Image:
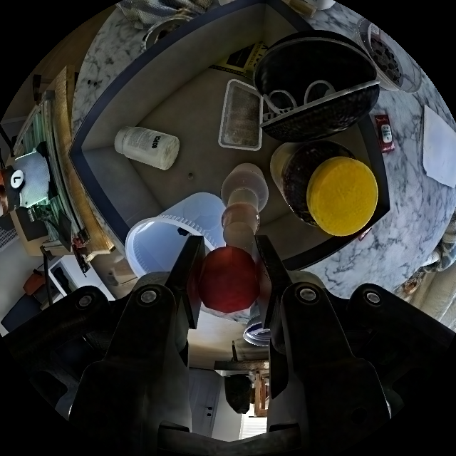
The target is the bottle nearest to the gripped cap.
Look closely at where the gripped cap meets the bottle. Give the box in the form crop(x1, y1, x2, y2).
crop(170, 180, 300, 310)
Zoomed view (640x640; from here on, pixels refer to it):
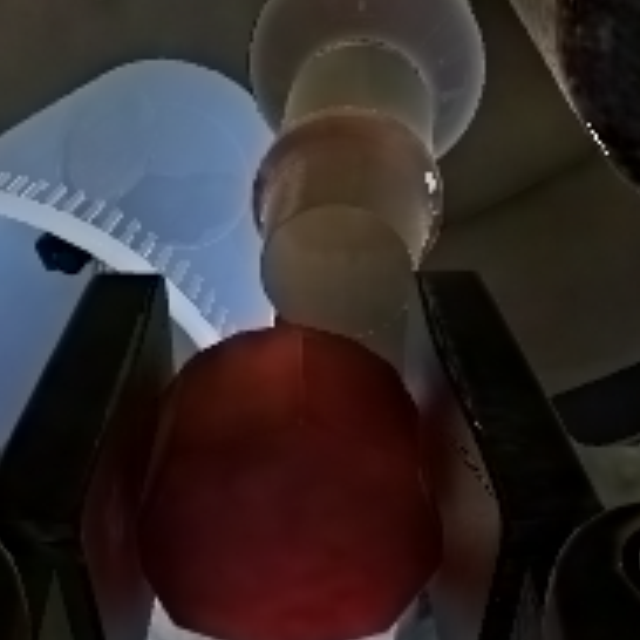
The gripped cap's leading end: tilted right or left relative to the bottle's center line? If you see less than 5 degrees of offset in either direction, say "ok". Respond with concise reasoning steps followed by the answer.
Leading end at [286, 445]
10 mm back along its center line: [287, 518]
If it were straight, that would be at [269, 525]
The difference has a component of 15.9 px right
At about 12.5 px/mm, that's 15.9 / 12.5 = 1.3 mm
Its back end leans asin(1.3 / 10) = 7° that way, so its leading end points left
Final answer: left
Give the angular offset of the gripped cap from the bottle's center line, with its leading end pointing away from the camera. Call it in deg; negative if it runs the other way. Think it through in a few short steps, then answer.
If it were straight, the gripped cap would be seen about 42° from end-on
It's seen about 36° from end-on
Its back end leans 42 - 36 = 6° closer to the camera, so its leading end points farther from the camera
Final answer: +6
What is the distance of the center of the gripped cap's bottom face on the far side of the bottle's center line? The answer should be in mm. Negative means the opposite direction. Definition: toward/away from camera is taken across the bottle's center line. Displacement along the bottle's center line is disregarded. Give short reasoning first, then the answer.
Leading end at [286, 445], bottle at [336, 275]
Gap along the axis ≈ 28.3 mm
Pushed straight on, it lands at [317, 286]
Its miss has a component of 14.3 px farther from the camera
Scale that way ≈ 7.41 px/mm
Offset = 14.3 / 7.41 = 1.9 mm
Final answer: +1.9
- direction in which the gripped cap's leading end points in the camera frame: [-0.01, -0.37, 0.93]
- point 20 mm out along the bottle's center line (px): [320, 378]
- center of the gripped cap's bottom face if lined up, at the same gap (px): [311, 433]
